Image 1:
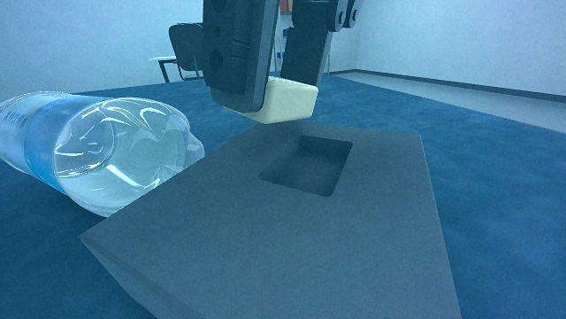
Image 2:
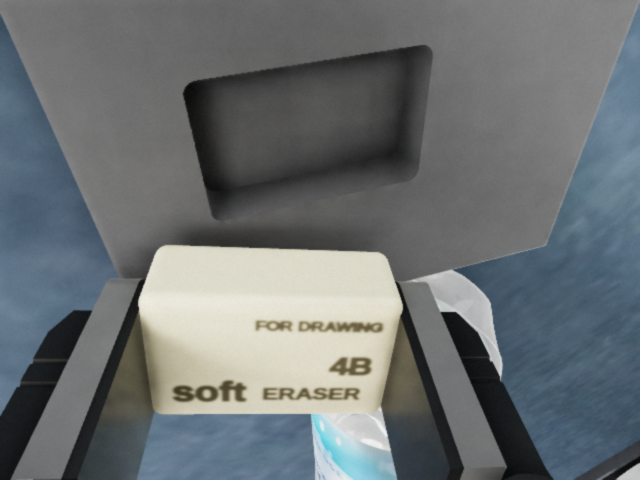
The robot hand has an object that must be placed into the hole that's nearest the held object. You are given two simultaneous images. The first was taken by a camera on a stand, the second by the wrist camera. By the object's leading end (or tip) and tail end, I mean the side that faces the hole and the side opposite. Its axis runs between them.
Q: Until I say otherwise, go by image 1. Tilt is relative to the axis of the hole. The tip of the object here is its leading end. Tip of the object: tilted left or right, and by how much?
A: Left by 15°
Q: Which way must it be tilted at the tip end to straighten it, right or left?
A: right
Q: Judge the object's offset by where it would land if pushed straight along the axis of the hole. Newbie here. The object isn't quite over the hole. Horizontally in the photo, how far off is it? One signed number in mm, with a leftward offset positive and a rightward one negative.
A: +16.9 mm
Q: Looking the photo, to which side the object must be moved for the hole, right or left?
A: Right
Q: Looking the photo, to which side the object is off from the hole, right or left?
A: Left
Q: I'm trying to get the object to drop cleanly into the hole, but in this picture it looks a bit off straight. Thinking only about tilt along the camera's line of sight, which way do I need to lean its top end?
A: Toward the camera
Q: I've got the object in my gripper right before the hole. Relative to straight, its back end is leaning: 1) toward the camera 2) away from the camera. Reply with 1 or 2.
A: 2
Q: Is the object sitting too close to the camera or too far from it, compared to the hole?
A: Too far
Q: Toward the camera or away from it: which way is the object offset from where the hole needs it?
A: Away
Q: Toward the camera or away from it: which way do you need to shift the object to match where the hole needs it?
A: Toward
